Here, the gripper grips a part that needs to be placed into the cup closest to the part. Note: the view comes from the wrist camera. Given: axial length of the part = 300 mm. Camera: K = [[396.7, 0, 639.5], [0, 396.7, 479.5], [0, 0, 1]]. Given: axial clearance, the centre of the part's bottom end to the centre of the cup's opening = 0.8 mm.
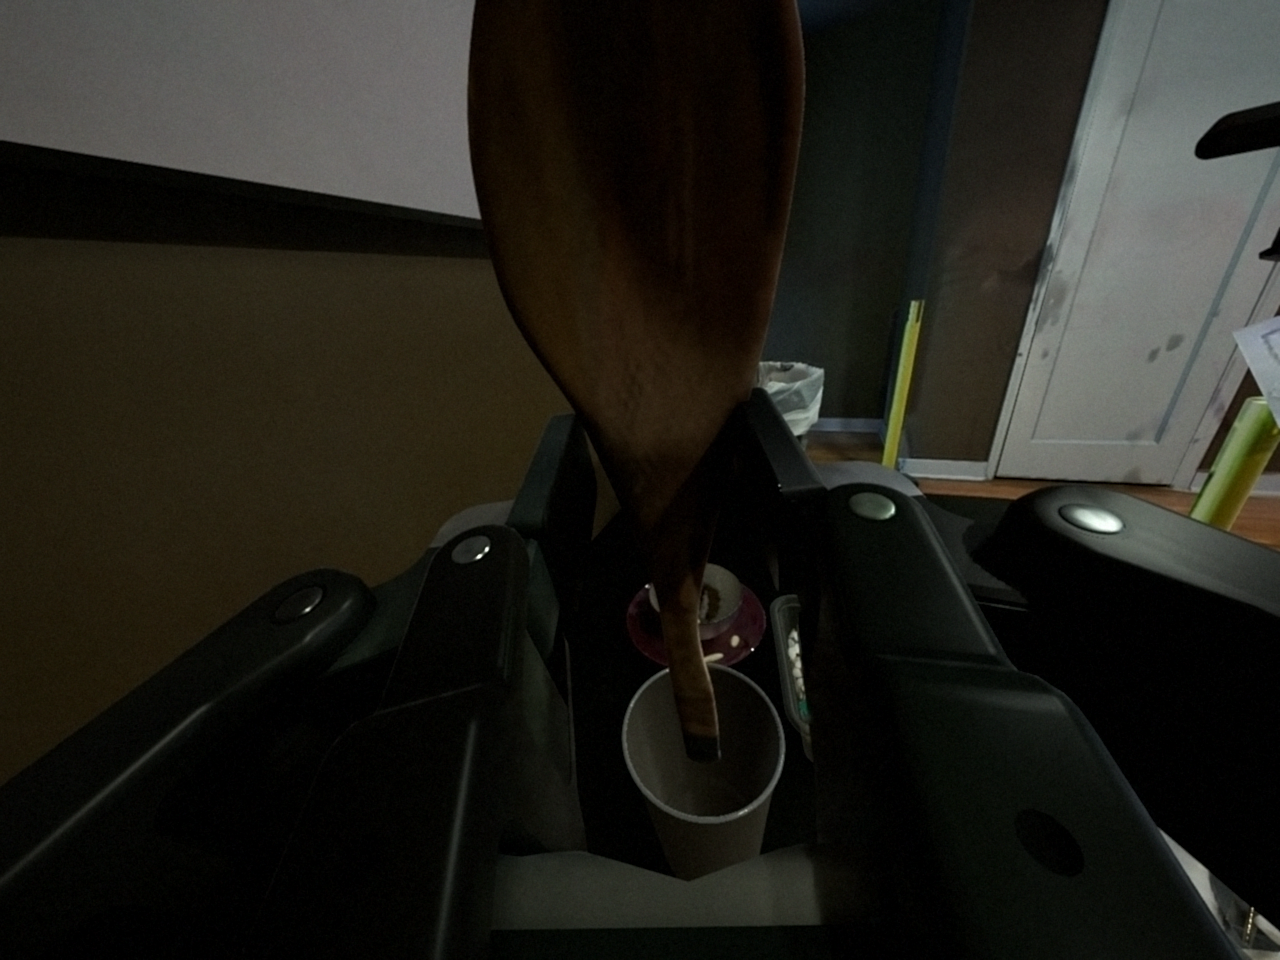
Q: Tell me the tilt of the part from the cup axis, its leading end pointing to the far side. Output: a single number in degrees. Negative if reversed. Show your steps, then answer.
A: If it were straight, the part would be seen about 31° from end-on
It's seen about 15° from end-on
Its back end leans 31 - 15 = 16° to the near side, so its leading end points to the far side
Answer: 16

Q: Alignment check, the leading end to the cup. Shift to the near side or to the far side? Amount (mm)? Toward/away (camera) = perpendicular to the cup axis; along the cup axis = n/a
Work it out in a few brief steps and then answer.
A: Leading end at [705, 758], cup at [700, 727]
Gap along the axis ≈ 0.8 mm
Pushed straight in, it lands at [705, 759]
Its miss has a component of 32.6 px to the near side
Scale that way ≈ 1.71 px/mm
Offset = 32.6 / 1.71 = 19.1 mm
Answer: Far side, 19.1 mm

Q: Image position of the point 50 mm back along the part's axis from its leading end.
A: [702, 726]

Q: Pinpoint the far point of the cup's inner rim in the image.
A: [695, 663]

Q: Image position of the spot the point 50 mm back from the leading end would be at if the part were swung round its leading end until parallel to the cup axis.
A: [701, 698]
